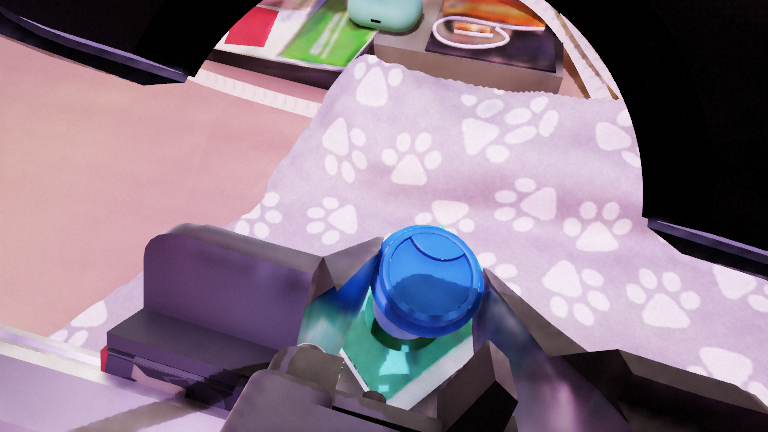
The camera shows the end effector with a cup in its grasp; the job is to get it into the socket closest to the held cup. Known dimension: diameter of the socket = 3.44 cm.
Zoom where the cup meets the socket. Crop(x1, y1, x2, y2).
crop(320, 220, 500, 400)
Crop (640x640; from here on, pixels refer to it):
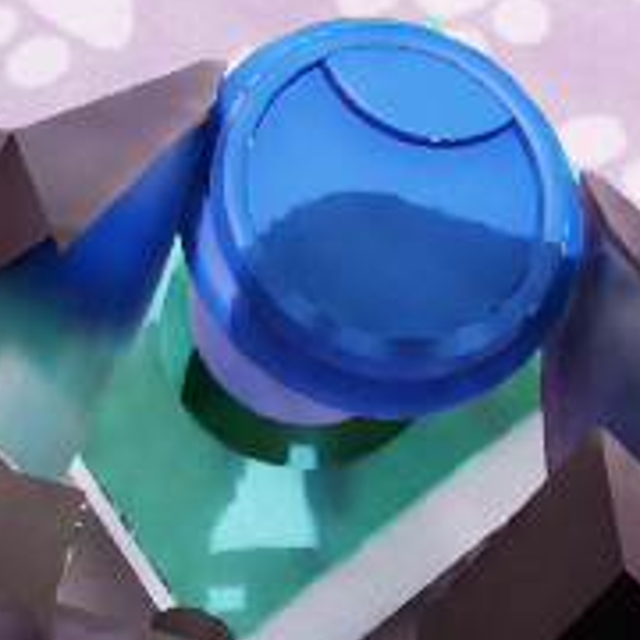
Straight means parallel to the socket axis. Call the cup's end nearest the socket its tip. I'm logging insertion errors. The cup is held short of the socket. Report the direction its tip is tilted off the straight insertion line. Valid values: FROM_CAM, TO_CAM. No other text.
FROM_CAM
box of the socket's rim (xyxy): [160, 194, 447, 468]
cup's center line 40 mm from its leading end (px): (385, 200)
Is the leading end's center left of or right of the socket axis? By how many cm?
left, 0.01 cm
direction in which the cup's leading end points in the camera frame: [-0.15, 0.44, 0.88]
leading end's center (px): (301, 308)
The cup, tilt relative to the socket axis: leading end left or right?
left
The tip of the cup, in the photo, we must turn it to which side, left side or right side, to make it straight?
right
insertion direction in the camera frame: [0.07, 0.57, 0.82]
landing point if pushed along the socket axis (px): (302, 323)
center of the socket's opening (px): (303, 322)
